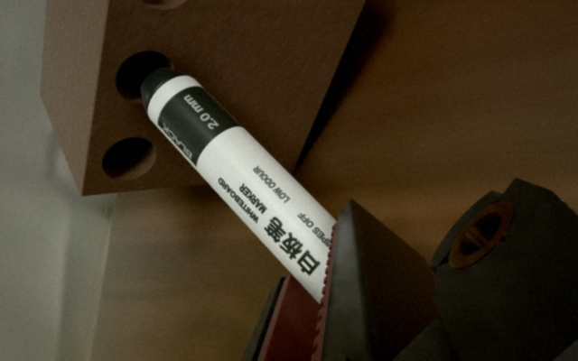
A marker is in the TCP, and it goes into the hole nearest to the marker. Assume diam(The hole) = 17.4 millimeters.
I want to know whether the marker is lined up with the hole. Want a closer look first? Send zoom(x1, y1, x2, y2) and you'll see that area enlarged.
zoom(80, 10, 300, 230)
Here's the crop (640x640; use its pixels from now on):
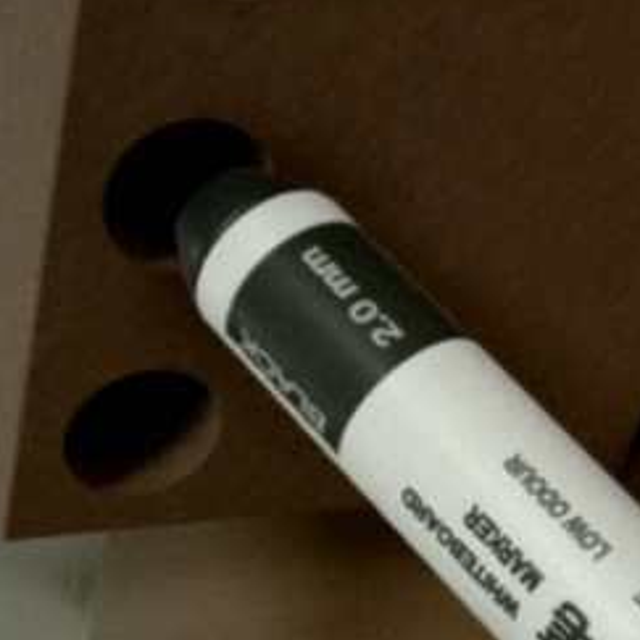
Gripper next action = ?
Tilt the marker's rear end 8 degrees left and 16 degrees closer to the camera, pivoting on its leading end. Move the marker 1.8 mm left. Then push it straight in.
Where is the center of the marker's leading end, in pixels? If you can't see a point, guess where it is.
(221, 210)
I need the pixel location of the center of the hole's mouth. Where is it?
(191, 198)
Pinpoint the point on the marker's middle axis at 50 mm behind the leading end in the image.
(560, 563)
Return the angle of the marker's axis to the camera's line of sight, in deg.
54 degrees
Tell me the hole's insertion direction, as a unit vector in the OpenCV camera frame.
[-0.50, -0.63, 0.59]
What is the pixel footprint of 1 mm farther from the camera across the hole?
8.6
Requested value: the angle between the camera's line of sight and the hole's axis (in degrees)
36 degrees
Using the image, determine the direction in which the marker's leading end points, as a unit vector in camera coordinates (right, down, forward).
[-0.67, -0.67, 0.32]
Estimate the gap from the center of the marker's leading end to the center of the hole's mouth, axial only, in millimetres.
3.9 mm
